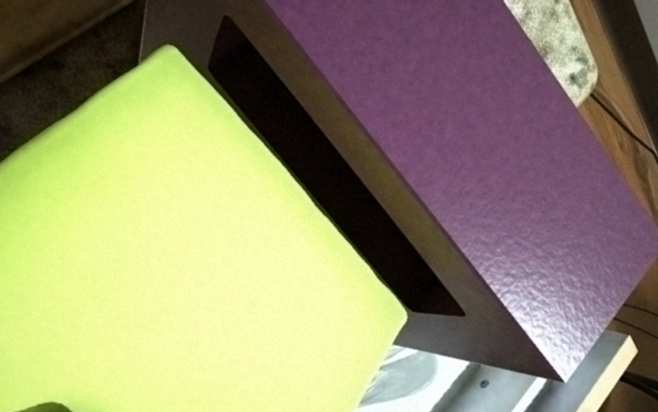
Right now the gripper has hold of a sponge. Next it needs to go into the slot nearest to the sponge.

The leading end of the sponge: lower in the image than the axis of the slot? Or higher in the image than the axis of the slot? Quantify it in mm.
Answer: higher, 5.2 mm

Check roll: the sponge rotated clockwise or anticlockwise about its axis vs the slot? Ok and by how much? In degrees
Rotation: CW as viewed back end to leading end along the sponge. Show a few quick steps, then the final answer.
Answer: Across its leading end, its midline runs from [154, 68] to [381, 314]
Matched to the slot, that would run from [150, 73] to [387, 312]
So it's rolled about 4° clockwise
Answer: clockwise, 4 degrees

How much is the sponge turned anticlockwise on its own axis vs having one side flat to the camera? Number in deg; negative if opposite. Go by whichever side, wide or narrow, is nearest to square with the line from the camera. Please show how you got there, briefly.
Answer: Across its leading end, its midline runs from [154, 68] to [381, 314]
Square to the camera, that would run from [144, 86] to [399, 307]
So it's rolled about 11° clockwise
Answer: -11

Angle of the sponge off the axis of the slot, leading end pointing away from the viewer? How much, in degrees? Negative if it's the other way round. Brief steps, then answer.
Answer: If it were straight, the sponge would be seen about 74° from end-on
It's seen about 55° from end-on
Its back end leans 74 - 55 = 19° toward the viewer, so its leading end points away from the viewer
Answer: 19

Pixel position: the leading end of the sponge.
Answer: [277, 201]

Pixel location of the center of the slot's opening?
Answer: [333, 186]

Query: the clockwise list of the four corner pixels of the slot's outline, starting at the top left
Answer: [225, 11], [472, 317], [409, 311], [203, 65]

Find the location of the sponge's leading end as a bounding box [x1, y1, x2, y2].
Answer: [136, 40, 415, 321]

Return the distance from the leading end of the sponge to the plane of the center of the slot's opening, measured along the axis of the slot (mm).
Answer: 11.3 mm

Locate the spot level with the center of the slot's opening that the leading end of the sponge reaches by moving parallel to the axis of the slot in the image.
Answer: [316, 167]
